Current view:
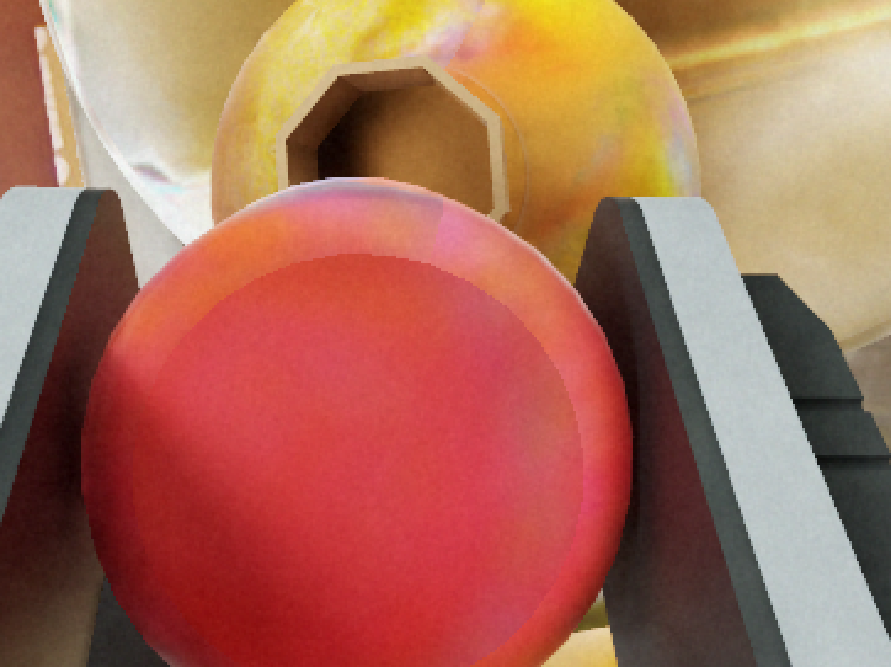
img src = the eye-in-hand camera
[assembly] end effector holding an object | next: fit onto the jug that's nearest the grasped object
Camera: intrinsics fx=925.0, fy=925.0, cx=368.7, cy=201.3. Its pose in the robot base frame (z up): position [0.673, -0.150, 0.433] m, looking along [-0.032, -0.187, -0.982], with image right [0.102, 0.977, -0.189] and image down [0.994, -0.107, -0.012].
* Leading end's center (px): (355, 386)
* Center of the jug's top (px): (388, 173)
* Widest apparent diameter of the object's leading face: 421 px
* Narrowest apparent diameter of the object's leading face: 410 px
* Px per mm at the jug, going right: 8.0
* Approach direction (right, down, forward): [0.19, 0.01, 0.98]
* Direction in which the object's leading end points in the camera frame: [-0.03, -0.06, 1.00]
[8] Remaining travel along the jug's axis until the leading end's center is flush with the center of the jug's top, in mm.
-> Can't tell exactly when looking along the axis: probably 31 to 43 mm. A side view would settle it.
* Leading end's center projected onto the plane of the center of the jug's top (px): (414, 333)
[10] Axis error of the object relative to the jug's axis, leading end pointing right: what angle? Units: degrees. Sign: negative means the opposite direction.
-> -12
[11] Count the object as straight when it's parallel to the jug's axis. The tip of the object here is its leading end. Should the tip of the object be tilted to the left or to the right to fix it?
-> The tip should be tilted to the right.
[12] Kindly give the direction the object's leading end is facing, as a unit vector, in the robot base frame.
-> [-0.09, -0.21, -0.97]
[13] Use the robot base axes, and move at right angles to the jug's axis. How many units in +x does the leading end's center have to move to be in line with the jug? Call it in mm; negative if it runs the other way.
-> -19.8
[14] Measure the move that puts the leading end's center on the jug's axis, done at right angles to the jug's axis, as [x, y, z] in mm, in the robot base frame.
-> [-19.8, -1.2, 0.0]
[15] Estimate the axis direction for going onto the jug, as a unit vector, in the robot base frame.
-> [0.00, 0.00, -1.00]
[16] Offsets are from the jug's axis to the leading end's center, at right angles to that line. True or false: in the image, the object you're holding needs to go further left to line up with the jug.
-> True
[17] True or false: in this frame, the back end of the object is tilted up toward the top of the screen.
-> False
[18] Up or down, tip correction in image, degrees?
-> Down 4°
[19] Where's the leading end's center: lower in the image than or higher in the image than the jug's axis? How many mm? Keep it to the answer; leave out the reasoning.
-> Lower, 19.6 mm
